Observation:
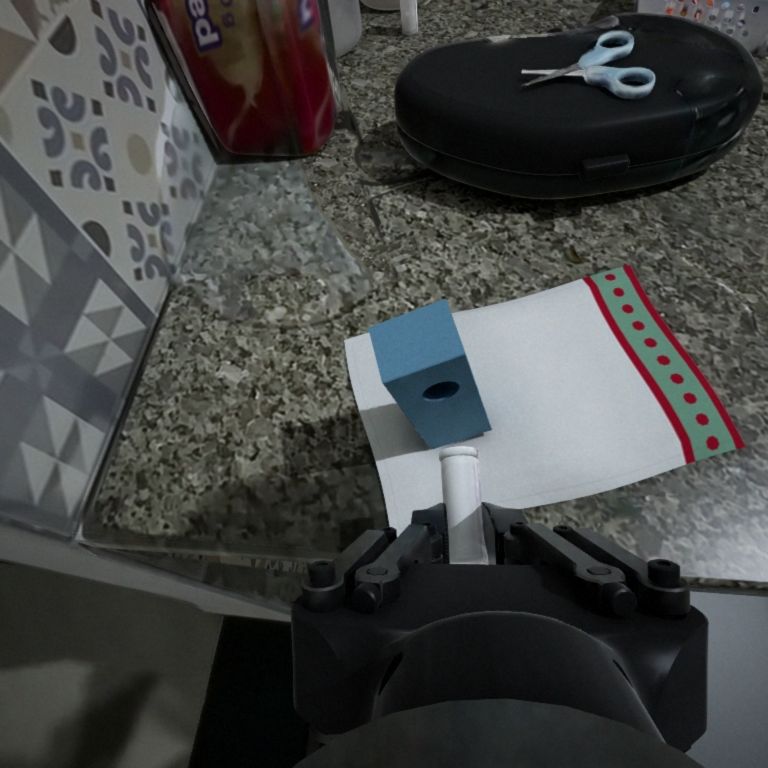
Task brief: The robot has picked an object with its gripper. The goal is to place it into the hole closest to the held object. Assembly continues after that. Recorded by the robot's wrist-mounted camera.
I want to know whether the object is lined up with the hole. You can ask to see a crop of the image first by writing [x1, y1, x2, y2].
[270, 280, 590, 600]
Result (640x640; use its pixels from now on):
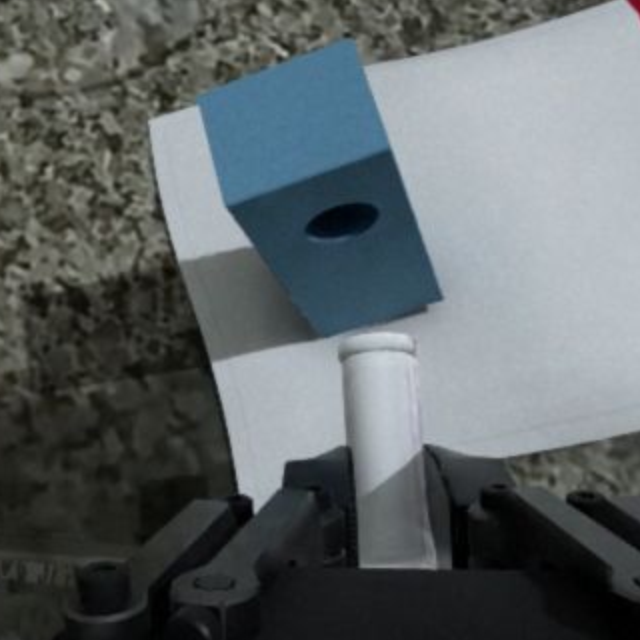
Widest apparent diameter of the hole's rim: 77 px
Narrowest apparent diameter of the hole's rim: 35 px
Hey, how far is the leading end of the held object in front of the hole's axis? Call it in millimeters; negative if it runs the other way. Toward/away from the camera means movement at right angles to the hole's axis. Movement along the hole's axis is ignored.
6
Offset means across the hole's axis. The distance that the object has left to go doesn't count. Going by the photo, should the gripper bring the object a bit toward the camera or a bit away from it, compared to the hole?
A bit away from the camera, 6 mm.
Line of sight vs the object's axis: 73°
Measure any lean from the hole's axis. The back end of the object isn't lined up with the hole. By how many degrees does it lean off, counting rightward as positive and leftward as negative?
-13°
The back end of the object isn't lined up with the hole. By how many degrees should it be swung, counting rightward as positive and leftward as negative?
+13°
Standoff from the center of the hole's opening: 36 mm
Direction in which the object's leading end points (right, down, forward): [-0.01, -0.91, 0.42]
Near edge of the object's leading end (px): [373, 332]
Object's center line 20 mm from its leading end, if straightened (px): [403, 426]
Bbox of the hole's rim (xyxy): [304, 202, 379, 242]
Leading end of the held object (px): [377, 344]
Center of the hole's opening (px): [341, 223]
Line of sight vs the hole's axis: 63°
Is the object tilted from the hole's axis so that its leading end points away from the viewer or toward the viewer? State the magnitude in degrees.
Toward, 3°
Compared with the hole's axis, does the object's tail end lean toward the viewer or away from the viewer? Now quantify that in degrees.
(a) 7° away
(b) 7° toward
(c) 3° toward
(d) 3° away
d
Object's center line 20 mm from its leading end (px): [384, 431]
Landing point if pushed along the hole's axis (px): [336, 212]
